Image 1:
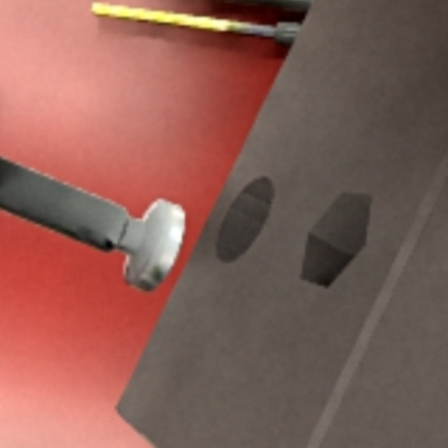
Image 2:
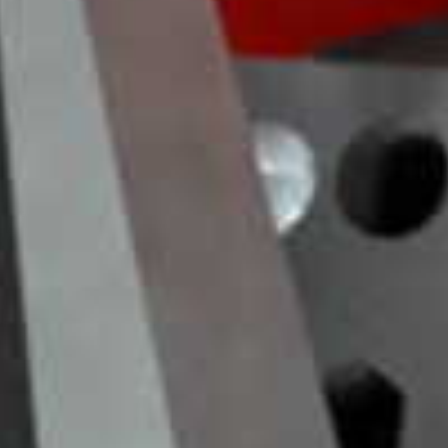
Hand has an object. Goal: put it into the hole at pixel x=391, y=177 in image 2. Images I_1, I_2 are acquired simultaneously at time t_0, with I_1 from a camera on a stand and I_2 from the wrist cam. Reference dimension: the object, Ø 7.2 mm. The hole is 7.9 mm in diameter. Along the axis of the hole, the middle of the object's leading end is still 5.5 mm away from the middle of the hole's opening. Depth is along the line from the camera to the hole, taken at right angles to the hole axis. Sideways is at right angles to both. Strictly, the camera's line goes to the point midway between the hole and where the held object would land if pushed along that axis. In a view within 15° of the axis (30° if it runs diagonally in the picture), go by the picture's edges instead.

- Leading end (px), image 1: (167, 251)
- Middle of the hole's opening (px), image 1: (244, 219)
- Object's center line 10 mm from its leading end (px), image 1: (49, 203)
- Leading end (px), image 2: (269, 185)
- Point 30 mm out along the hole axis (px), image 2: (136, 16)
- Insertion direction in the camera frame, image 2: [0.53, 0.41, 0.74]
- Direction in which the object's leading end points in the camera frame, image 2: [0.58, 0.45, 0.67]
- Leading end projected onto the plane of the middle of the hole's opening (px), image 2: (310, 208)
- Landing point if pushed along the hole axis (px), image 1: (227, 282)
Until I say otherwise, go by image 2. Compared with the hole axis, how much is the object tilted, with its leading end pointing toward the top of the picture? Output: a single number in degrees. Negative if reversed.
-1.0
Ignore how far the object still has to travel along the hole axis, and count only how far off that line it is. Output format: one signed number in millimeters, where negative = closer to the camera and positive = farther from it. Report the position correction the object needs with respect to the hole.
-3.9
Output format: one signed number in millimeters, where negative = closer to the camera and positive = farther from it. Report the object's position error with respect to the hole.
3.9
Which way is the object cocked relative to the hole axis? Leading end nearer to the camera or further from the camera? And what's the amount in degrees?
5.6 degrees nearer
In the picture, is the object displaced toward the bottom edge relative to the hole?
Yes
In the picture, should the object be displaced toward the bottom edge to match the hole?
No
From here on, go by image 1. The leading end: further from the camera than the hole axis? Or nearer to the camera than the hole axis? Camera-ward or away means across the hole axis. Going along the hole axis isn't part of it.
Nearer
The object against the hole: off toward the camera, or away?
toward the camera
